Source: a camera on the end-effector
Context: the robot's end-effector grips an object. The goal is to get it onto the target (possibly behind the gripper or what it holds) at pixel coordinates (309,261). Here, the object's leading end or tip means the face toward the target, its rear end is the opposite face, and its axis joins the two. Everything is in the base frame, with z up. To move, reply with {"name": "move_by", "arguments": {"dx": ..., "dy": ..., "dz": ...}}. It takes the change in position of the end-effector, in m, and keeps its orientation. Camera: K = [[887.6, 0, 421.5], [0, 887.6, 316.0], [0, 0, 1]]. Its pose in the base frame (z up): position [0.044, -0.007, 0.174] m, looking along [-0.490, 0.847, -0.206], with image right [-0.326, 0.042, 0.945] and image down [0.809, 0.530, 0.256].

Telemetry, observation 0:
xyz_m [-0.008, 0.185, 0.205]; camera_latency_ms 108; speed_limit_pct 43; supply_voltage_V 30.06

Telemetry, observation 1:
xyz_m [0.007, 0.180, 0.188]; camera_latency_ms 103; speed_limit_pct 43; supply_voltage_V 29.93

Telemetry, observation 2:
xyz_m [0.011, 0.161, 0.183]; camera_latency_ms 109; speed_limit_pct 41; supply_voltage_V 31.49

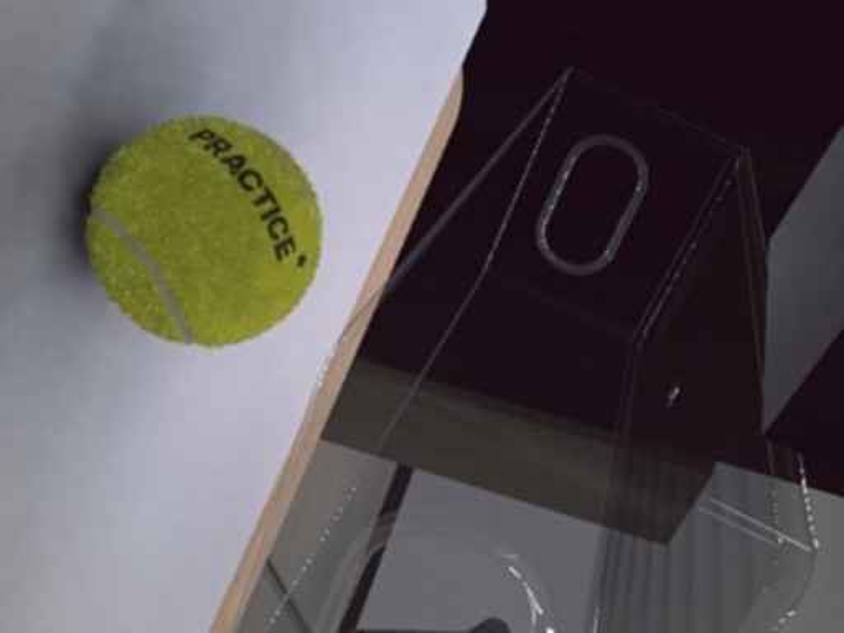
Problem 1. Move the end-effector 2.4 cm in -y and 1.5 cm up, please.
{"name": "move_by", "arguments": {"dx": 0.000, "dy": -0.024, "dz": 0.015}}

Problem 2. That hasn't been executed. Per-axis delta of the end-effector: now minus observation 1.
[0.004, -0.019, -0.005]
